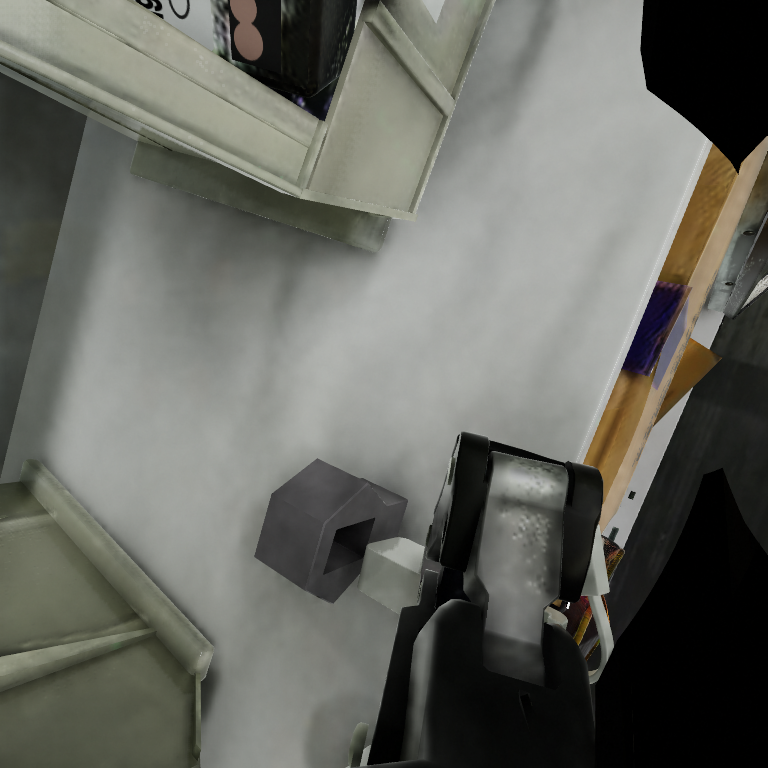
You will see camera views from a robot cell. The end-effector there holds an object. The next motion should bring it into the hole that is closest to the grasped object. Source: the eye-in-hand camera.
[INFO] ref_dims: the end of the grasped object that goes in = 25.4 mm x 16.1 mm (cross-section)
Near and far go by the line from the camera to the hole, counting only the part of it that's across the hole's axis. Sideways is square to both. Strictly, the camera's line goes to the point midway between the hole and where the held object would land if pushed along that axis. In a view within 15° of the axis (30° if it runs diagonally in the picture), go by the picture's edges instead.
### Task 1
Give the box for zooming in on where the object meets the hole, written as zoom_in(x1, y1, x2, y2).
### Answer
zoom_in(290, 480, 430, 620)
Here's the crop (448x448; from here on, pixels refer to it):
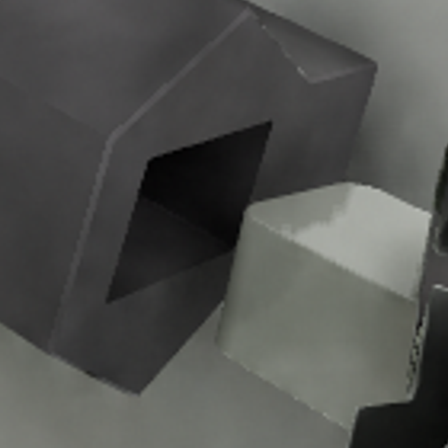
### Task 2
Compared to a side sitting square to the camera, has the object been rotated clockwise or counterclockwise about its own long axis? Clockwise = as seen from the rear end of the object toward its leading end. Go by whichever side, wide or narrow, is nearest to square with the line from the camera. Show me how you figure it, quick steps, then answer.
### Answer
Across its leading end, its midline runs from [266, 318] to [295, 190]
Square to the camera, that would run from [250, 318] to [311, 192]
So it's rolled about 25° counterclockwise
=> counterclockwise
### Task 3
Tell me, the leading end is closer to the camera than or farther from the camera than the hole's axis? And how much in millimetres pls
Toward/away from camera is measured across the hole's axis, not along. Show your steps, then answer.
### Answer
Leading end at [280, 254], hole at [194, 206]
Gap along the axis ≈ 6.7 mm
Pushed straight in, it lands at [236, 229]
Its miss has a component of 48.2 px farther from the camera
Scale that way ≈ 3.61 px/mm
Offset = 48.2 / 3.61 = 13.4 mm
=> farther, 13.4 mm
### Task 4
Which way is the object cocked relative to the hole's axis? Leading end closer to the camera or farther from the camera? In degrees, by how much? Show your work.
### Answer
If it were straight, the object would be seen about 67° from end-on
It's seen about 58° from end-on
Its rear end leans 67 - 58 = 9° closer to the camera, so its leading end points farther from the camera
=> farther, 9°
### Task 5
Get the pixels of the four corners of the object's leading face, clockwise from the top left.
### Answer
[235, 203], [350, 178], [322, 301], [205, 338]
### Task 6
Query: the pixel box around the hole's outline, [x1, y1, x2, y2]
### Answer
[104, 119, 273, 305]
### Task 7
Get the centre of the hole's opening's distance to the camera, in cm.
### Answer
19.2 cm
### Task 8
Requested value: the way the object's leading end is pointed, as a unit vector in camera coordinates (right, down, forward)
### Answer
[-0.76, -0.19, 0.62]
